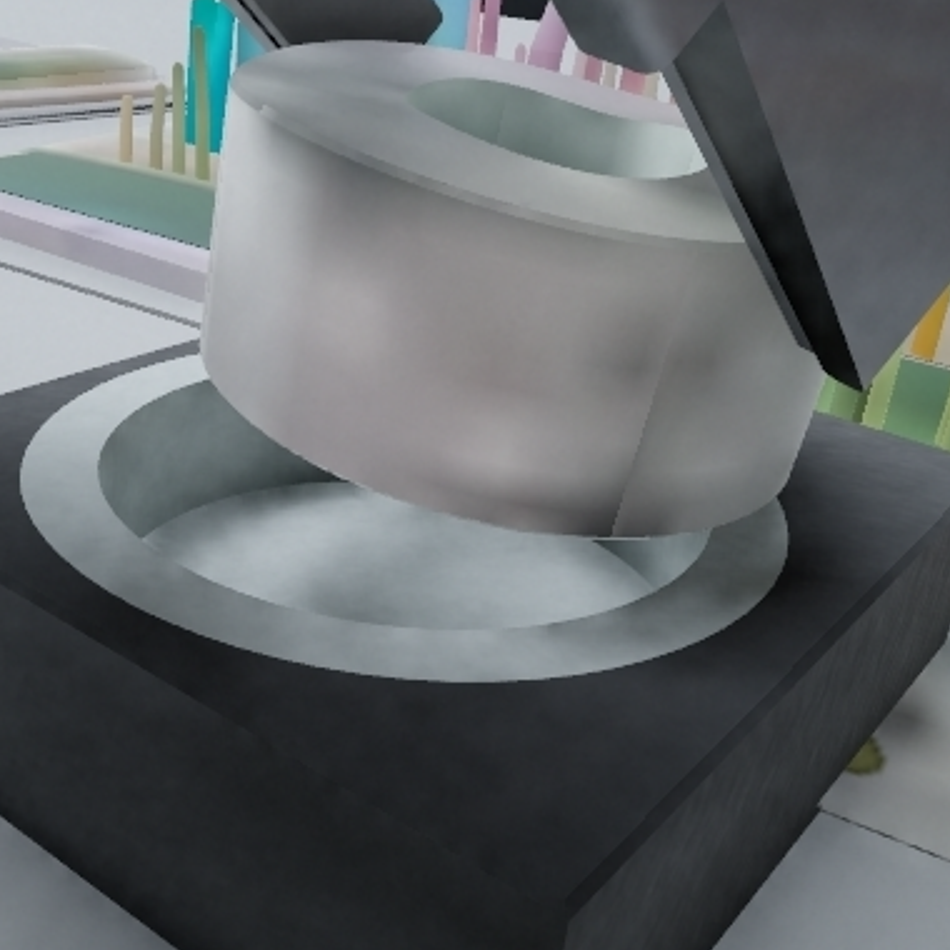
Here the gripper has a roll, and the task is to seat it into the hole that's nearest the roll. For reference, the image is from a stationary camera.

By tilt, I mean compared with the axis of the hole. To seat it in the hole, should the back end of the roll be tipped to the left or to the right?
left
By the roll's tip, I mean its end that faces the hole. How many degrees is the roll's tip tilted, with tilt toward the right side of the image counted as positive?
-6°
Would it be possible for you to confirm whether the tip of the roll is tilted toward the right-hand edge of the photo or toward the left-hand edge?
It is tilted toward the left-hand edge.
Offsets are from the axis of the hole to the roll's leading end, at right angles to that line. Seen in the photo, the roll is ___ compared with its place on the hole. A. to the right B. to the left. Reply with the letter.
A
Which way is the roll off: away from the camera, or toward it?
away
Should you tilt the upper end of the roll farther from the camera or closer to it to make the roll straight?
farther
